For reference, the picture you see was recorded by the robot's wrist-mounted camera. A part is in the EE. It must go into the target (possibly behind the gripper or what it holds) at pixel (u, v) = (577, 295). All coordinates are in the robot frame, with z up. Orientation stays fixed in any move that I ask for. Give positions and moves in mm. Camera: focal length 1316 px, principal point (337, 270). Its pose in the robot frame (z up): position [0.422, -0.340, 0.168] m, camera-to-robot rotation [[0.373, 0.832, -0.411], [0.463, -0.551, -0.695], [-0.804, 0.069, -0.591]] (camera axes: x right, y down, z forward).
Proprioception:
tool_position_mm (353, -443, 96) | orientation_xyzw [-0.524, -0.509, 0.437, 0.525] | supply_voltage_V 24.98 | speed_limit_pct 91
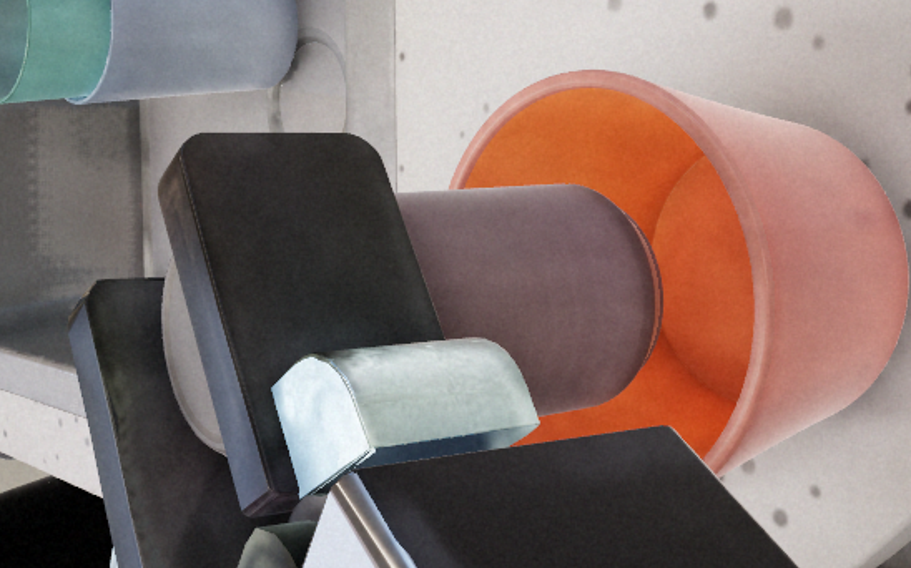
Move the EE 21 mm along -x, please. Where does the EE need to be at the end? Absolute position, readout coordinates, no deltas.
(332, -443, 96)
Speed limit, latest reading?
91%
